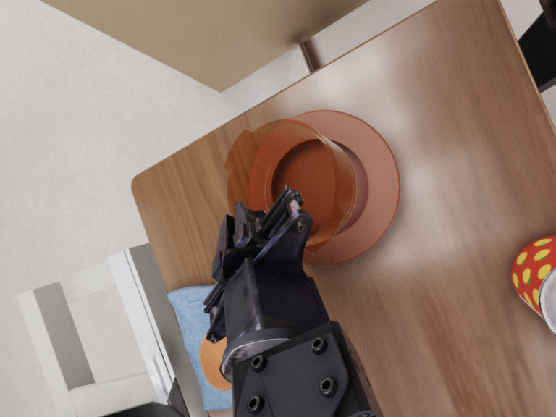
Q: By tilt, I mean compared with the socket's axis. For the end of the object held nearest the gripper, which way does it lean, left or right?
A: left

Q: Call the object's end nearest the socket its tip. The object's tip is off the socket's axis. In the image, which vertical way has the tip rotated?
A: Down

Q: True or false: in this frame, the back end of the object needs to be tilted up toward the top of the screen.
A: False
